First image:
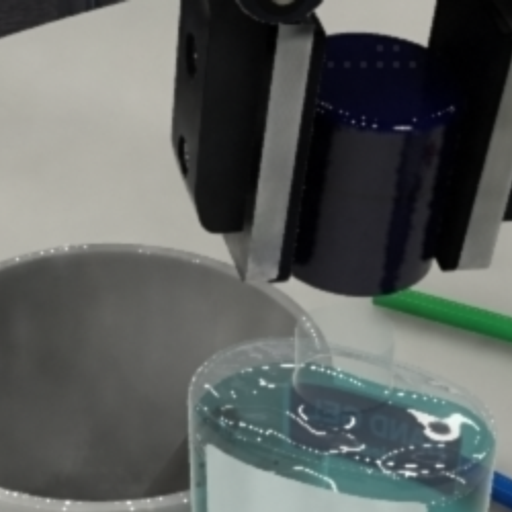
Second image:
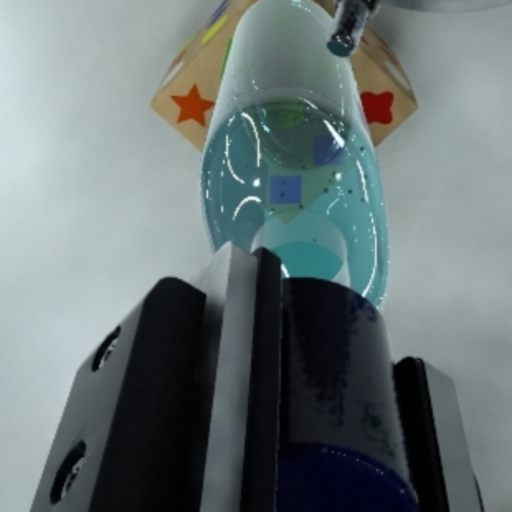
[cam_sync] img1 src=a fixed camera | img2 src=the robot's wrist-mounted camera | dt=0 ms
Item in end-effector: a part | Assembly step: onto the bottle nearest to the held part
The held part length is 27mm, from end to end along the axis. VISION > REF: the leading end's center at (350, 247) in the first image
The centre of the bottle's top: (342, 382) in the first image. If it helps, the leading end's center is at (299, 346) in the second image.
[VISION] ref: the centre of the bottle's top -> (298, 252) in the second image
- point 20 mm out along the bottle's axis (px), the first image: (347, 269)
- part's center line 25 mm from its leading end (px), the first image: (375, 86)
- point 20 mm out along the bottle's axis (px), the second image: (299, 327)
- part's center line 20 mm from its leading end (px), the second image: (300, 476)
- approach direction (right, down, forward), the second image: [0.00, -0.44, 0.90]
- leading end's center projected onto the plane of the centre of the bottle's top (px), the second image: (298, 253)
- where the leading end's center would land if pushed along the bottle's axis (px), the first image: (343, 383)
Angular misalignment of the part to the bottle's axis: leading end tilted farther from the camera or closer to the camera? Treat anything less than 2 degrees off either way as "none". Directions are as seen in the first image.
farther
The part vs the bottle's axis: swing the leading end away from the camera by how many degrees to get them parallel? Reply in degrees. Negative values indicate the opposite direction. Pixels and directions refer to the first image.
-3
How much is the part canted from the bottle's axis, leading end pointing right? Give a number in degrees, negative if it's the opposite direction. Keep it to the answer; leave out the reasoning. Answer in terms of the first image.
-5
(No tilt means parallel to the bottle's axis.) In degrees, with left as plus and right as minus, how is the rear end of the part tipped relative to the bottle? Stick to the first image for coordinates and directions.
-5°
